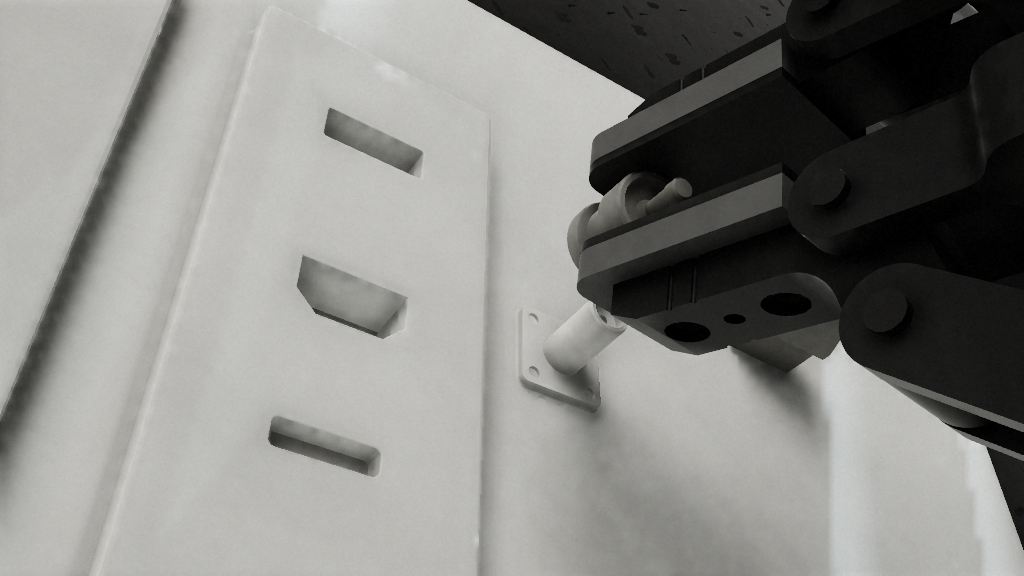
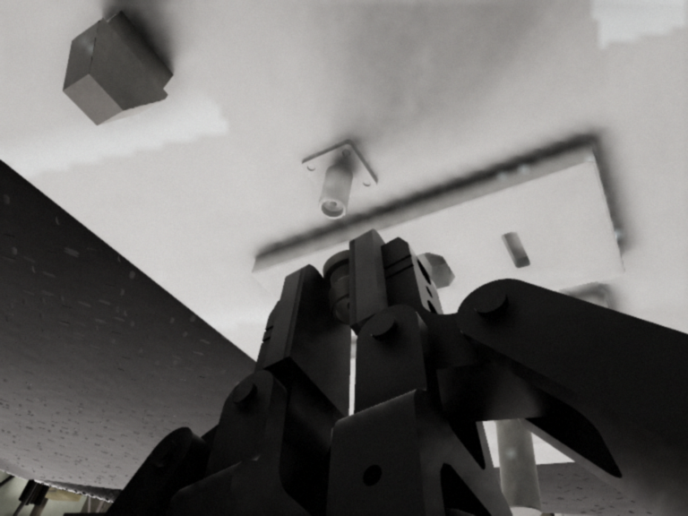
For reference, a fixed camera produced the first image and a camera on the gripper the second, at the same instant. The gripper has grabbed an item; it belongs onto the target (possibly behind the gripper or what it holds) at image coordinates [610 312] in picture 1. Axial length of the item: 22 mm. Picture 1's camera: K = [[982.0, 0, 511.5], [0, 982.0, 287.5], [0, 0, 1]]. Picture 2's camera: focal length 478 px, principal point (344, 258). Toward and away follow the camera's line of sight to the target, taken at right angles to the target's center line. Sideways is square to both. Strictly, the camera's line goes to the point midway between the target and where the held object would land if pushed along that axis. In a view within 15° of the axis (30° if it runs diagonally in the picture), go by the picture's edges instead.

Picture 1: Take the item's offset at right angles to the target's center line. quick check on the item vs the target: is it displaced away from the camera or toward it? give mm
toward the camera, 7.2 mm

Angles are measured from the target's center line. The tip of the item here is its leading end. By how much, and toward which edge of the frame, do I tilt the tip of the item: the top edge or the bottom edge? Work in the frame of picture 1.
3.9° toward the bottom edge

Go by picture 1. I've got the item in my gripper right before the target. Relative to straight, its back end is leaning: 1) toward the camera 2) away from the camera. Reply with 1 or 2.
1

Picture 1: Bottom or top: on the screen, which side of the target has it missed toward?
top

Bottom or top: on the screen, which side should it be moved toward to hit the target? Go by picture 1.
bottom
